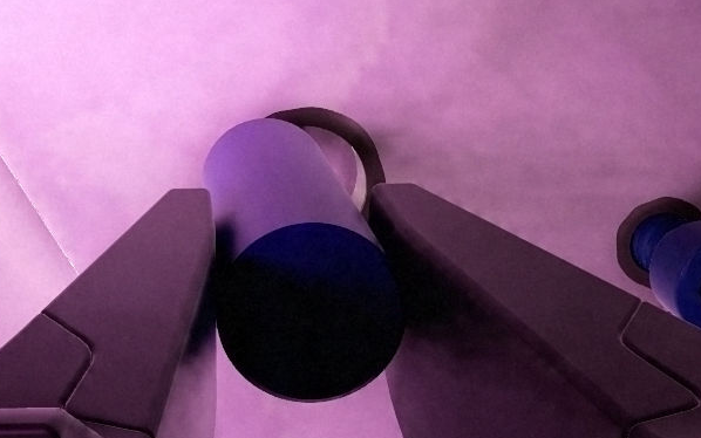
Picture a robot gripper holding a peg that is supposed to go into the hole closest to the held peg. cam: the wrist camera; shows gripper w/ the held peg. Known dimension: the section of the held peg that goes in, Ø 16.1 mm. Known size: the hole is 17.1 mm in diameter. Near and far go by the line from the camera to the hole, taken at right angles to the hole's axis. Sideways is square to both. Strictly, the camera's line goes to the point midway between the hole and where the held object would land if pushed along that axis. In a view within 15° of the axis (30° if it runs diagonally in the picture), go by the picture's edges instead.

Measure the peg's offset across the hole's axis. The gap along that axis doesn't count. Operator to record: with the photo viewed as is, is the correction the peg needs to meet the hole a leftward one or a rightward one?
Rightward
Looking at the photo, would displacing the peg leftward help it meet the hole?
No
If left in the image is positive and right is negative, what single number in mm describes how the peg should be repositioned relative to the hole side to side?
-4.2 mm
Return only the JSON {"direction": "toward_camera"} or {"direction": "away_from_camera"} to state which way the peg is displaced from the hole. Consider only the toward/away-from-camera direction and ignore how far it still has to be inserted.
{"direction": "toward_camera"}
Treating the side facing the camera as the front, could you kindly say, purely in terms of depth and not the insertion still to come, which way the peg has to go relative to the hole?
Toward the back
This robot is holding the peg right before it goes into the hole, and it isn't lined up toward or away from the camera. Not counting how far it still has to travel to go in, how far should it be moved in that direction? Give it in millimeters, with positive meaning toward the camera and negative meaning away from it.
-5.0 mm
